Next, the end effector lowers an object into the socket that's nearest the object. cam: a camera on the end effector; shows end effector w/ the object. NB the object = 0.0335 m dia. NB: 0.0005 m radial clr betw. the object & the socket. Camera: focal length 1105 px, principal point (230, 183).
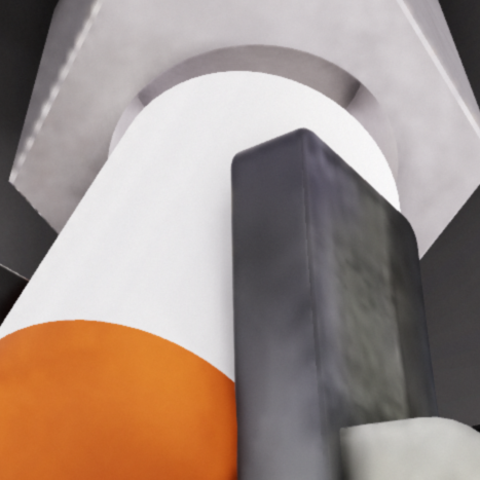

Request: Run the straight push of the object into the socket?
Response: Not yet. Swing the object's tail end 16 degrees right and 7 degrees to the far side, pivoting on its leading end. Then guide it straight in.
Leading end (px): (254, 204)
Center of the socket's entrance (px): (253, 173)
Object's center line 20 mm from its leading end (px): (205, 301)
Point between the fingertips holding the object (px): (168, 247)
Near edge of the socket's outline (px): (246, 44)
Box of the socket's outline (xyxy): [108, 45, 398, 283]
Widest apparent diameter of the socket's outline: 290 px
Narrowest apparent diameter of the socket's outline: 238 px
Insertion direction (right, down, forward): [-0.01, -0.58, 0.82]
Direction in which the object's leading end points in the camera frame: [0.26, -0.46, 0.85]
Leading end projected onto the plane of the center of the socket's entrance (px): (253, 172)
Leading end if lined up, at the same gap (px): (254, 206)
